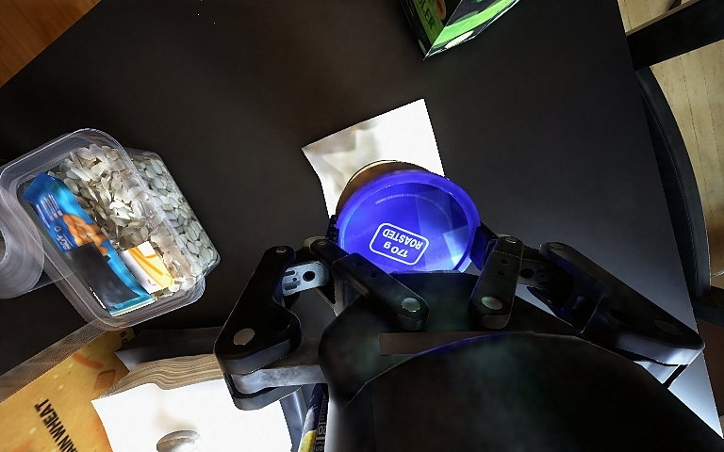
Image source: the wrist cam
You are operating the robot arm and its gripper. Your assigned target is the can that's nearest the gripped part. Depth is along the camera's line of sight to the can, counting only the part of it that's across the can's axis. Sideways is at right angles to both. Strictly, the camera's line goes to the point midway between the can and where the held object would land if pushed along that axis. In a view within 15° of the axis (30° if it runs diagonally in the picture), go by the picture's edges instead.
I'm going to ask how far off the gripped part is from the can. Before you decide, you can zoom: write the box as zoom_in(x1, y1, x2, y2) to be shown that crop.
zoom_in(220, 90, 480, 350)
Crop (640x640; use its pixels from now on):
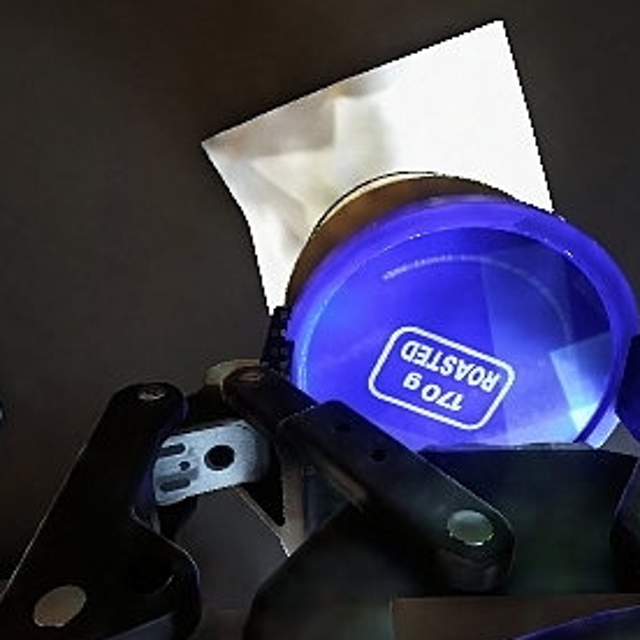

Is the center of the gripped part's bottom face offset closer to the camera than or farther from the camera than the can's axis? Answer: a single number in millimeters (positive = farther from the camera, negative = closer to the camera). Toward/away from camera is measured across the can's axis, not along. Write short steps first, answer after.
Leading end at (454, 365), can at (429, 328)
Gap along the axis ≈ 17.2 mm
Pushed straight on, it lands at (445, 345)
Its miss has a component of 22.4 px farther from the camera
Scale that way ≈ 3.41 px/mm
Offset = 22.4 / 3.41 = 6.6 mm
=> 6.6

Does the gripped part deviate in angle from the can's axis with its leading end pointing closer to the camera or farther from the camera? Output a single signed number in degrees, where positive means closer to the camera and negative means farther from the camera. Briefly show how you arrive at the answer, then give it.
If it were straight, the gripped part would be seen about 20° from end-on
It's seen about 32° from end-on
Its back end leans 32 - 20 = 12° farther from the camera, so its leading end points closer to the camera
=> 12
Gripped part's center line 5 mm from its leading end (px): (458, 375)
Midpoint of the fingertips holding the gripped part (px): (438, 319)
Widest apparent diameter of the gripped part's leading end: 351 px
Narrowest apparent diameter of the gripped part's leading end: 296 px
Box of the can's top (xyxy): [283, 175, 578, 461]
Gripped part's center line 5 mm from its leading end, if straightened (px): (457, 371)
